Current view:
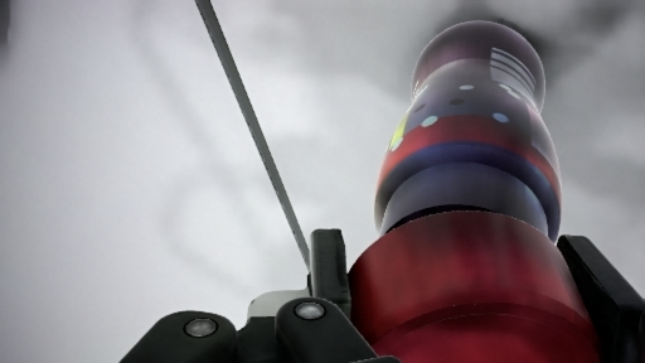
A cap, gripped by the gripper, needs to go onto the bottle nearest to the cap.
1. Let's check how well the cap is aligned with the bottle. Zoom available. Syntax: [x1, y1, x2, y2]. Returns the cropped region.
[315, 33, 645, 363]
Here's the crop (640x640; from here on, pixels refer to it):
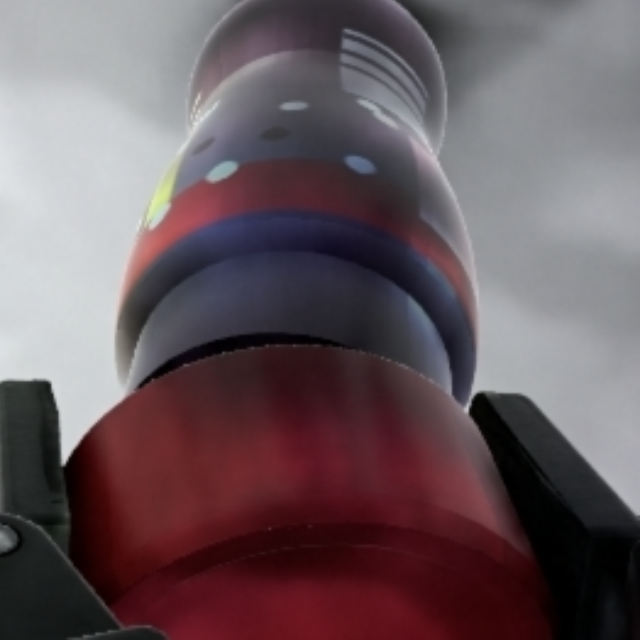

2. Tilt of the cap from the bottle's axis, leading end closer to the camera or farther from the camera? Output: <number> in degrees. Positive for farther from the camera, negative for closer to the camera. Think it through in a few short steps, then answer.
If it were straight, the cap would be seen about 43° from end-on
It's seen about 43° from end-on
Its back end leans 43 - 43 = 0°
Answer: 0

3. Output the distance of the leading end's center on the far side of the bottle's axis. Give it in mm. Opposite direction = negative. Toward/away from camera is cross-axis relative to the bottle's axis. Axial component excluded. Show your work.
Leading end at (268, 520), bottle at (278, 470)
Gap along the axis ≈ 9.8 mm
Pushed straight on, it lands at (273, 466)
Its miss has a component of 4.1 px closer to the camera
Scale that way ≈ 6.19 px/mm
Offset = 4.1 / 6.19 = 0.7 mm
Answer: -0.7

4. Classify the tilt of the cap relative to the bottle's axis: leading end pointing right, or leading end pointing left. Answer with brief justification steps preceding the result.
Leading end at (268, 520)
10 mm back along its center line: (280, 581)
If it were straight, that would be at (262, 581)
The difference has a component of 18.1 px right
At about 9.19 px/mm, that's 18.1 / 9.19 = 2.0 mm
Its back end leans asin(2.0 / 10) = 12° that way, so its leading end points left
Answer: left

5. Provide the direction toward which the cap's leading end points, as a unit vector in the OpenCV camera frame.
[0.02, -0.54, 0.84]

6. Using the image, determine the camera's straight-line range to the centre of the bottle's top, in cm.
17.2 cm

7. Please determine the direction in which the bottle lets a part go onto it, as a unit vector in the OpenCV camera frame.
[0.22, -0.54, 0.81]

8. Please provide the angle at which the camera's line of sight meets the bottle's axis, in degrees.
41°

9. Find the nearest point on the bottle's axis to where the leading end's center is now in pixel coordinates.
(273, 525)

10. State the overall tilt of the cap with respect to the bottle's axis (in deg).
11°
